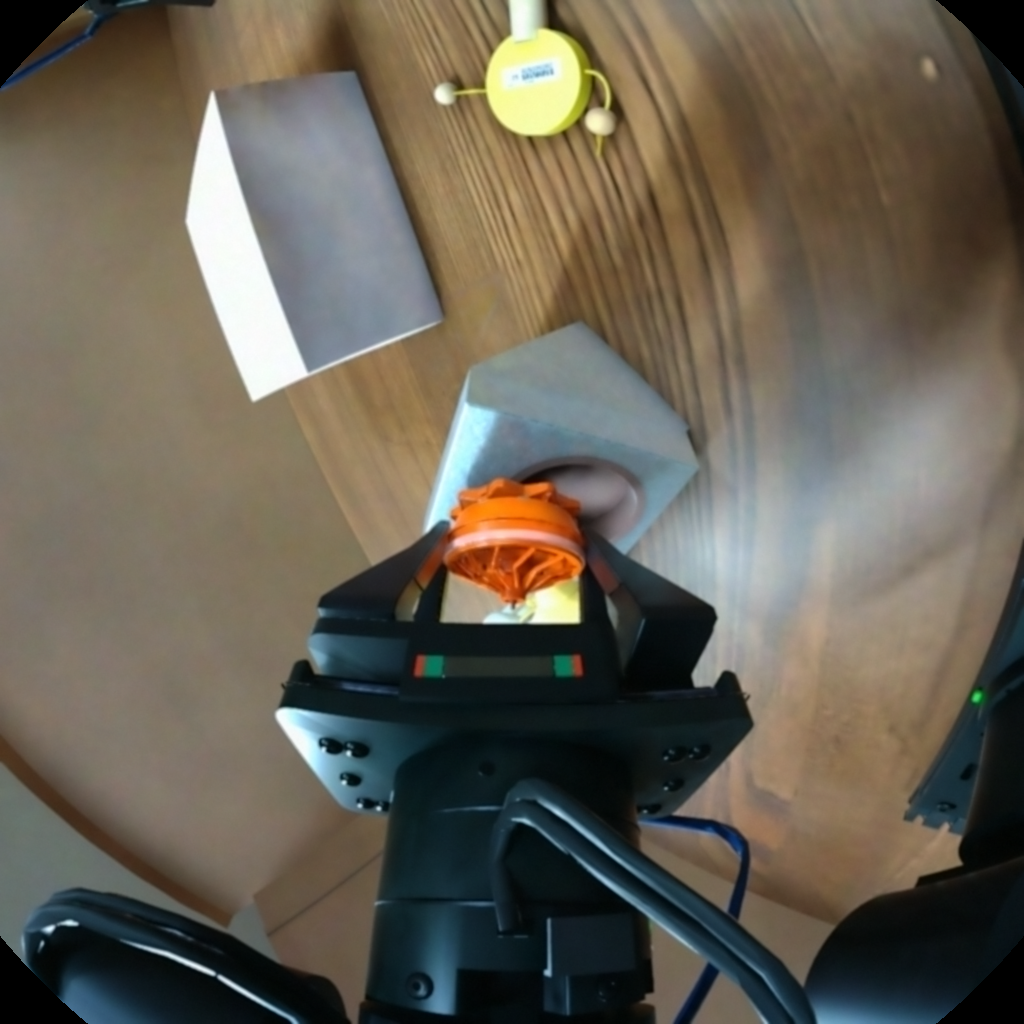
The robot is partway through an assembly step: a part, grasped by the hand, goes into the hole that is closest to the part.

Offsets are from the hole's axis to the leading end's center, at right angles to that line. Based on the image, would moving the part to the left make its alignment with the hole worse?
Yes
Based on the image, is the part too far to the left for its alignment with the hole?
Yes
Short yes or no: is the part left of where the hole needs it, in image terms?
Yes
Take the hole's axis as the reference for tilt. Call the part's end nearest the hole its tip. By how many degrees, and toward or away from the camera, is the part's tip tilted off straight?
14 degrees, toward the camera.
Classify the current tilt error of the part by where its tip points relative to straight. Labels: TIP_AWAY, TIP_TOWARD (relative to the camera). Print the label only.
TIP_TOWARD
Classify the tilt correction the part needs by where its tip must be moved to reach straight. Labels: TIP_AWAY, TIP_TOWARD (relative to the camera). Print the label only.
TIP_AWAY
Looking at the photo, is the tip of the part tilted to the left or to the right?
To the right.
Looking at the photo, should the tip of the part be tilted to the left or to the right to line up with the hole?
To the left.
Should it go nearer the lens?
No
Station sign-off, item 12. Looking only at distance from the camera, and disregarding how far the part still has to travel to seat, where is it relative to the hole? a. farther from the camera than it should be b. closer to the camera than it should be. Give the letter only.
b
